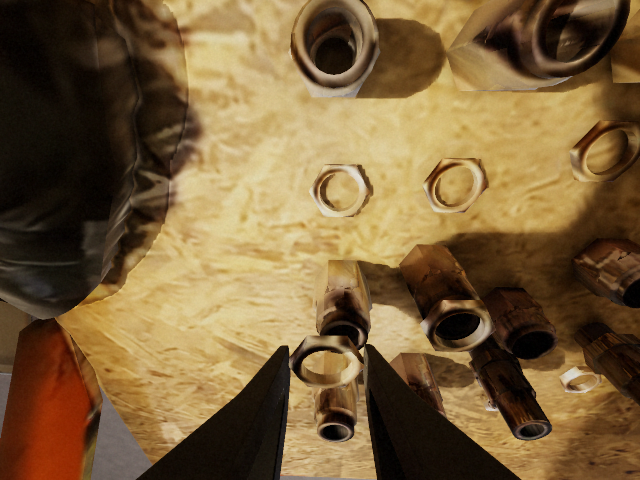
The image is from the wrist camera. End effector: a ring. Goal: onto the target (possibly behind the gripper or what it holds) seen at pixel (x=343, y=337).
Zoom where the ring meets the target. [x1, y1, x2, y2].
[250, 250, 410, 410]
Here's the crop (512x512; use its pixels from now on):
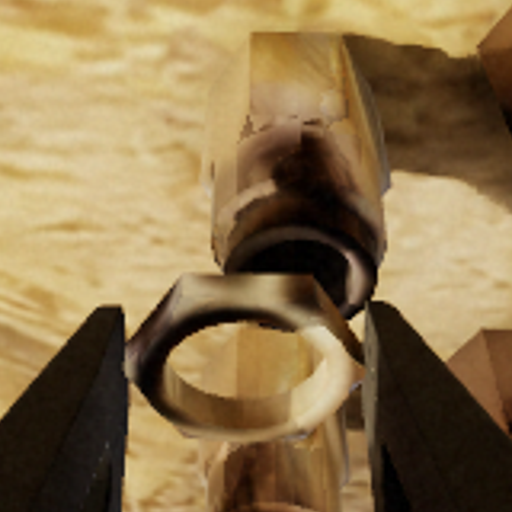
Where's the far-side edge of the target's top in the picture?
(299, 333)
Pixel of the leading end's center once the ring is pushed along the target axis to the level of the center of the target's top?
(247, 255)
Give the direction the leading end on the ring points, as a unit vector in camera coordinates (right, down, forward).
[0.01, -0.49, 0.87]
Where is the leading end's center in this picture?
(245, 348)
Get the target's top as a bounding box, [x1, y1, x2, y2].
[222, 220, 377, 333]
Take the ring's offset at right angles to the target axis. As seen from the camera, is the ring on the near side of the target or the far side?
near
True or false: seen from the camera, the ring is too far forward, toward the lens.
True
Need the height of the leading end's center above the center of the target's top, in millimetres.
14.8
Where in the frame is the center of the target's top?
(300, 279)
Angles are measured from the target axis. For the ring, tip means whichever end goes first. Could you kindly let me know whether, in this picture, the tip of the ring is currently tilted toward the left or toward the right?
The tip is tilted toward the left.
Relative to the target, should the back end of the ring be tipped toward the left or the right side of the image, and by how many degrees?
Toward the left side, 2 degrees
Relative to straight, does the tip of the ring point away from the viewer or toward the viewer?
toward
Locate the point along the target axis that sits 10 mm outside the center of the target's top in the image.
(302, 340)
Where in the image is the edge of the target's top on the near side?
(300, 220)
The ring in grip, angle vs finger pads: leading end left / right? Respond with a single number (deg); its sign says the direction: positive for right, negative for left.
0
